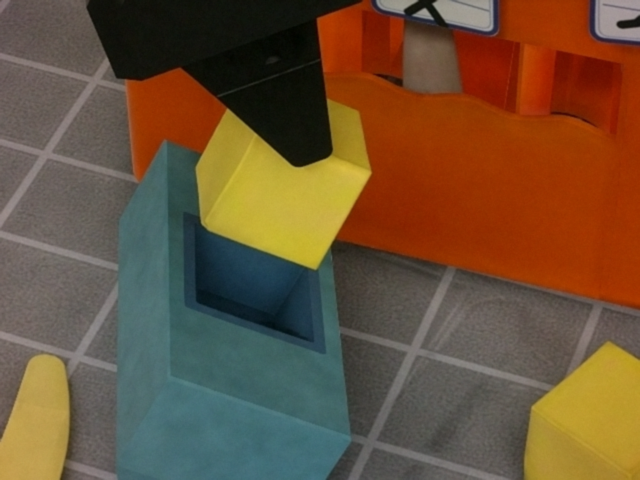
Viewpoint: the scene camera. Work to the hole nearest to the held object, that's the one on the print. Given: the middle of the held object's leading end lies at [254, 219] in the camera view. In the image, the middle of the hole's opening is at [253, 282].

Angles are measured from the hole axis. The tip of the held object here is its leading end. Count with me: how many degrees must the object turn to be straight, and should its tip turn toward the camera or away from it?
7.8 degrees, away from the camera.
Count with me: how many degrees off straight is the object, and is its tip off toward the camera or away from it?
7.8 degrees, toward the camera.
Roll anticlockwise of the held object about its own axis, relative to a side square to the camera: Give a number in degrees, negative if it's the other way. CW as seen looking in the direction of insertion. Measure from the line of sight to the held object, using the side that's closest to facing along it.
16.9
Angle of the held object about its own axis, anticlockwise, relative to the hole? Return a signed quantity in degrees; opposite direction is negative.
-1.6
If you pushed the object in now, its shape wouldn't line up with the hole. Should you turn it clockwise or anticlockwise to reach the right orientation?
Turn it anticlockwise.
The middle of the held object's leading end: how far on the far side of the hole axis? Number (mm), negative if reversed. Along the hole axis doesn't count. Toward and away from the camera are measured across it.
-4
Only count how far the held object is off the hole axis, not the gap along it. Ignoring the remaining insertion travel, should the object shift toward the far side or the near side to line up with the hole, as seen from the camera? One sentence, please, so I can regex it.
It should shift toward the far side.
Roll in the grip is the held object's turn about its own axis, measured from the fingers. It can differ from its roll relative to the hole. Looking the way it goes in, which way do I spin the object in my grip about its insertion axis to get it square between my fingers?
Counterclockwise
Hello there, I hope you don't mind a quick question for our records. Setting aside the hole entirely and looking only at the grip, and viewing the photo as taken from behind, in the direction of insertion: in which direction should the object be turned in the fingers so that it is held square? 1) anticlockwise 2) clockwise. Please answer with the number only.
1
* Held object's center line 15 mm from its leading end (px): [278, 174]
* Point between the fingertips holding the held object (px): [300, 126]
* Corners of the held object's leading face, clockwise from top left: [193, 168], [304, 210], [317, 272], [200, 229]
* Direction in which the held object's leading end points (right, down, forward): [-0.44, 0.81, 0.40]
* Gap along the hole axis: 20 mm
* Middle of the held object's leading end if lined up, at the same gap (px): [285, 229]
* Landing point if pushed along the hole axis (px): [222, 272]
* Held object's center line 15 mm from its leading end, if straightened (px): [278, 178]
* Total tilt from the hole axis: 8.4°
